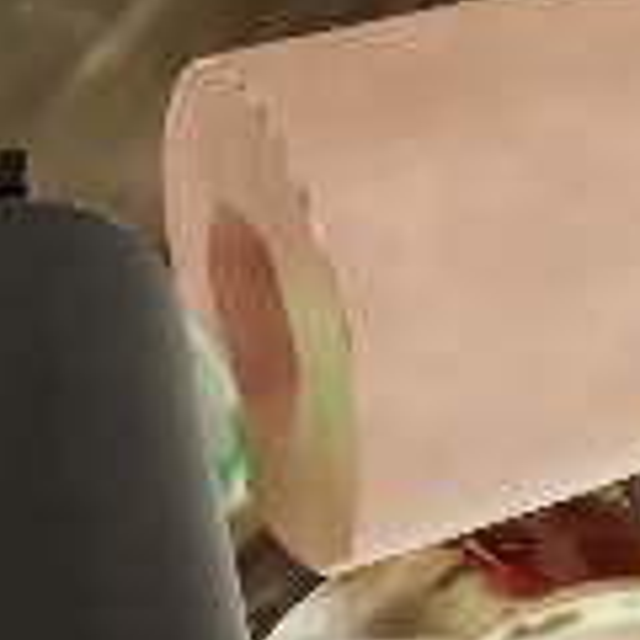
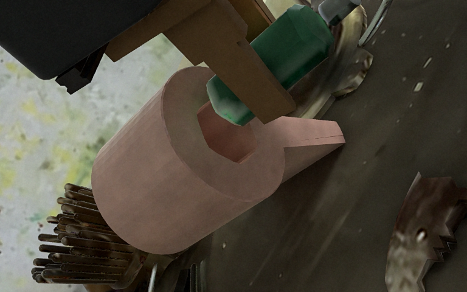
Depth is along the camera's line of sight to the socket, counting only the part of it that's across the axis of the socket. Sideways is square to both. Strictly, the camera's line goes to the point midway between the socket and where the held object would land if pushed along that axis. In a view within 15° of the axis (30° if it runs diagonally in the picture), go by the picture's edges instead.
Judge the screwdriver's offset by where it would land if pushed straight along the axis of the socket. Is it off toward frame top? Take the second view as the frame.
Yes
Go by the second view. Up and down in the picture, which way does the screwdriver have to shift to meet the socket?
Down
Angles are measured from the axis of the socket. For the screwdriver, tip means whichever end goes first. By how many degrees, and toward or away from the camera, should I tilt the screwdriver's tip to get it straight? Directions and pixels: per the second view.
5 degrees, away from the camera.
